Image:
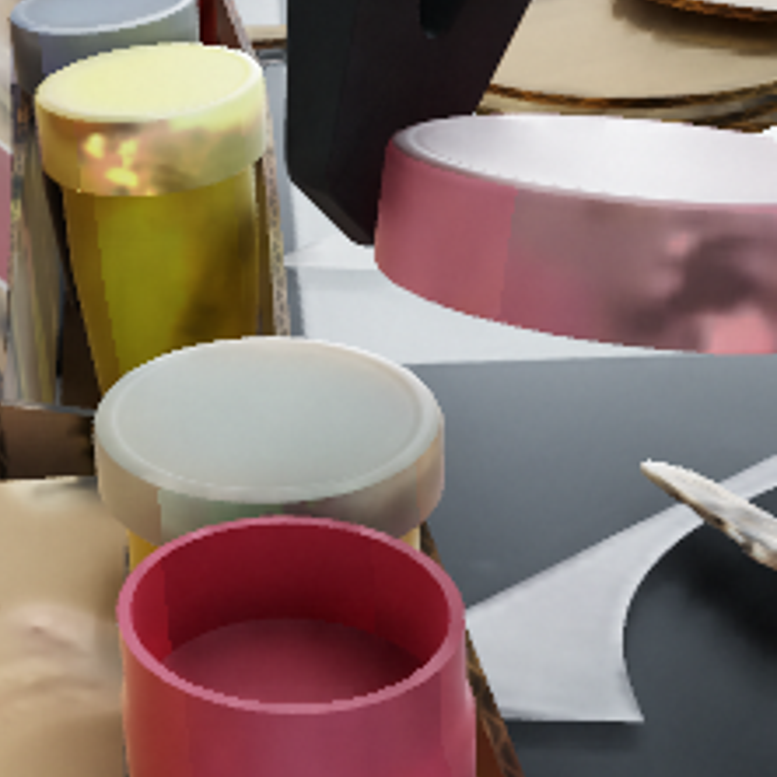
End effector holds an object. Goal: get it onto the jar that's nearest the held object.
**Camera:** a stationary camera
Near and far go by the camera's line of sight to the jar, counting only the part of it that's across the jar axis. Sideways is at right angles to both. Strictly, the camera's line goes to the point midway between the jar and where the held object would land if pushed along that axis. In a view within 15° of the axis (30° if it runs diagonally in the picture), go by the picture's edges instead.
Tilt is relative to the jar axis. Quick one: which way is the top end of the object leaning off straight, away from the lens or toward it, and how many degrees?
Away from the lens, 12°
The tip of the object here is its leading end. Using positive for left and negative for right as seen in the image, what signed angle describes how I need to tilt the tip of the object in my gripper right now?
-8°
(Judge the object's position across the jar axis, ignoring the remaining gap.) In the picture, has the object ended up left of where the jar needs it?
No
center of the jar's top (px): [285, 607]
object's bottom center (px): [613, 285]
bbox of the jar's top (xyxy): [117, 516, 464, 712]
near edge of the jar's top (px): [275, 713]
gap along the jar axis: 25.1 mm
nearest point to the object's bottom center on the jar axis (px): [263, 313]
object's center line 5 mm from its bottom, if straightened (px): [614, 217]
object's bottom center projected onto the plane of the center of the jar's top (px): [610, 594]
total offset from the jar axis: 22.5 mm
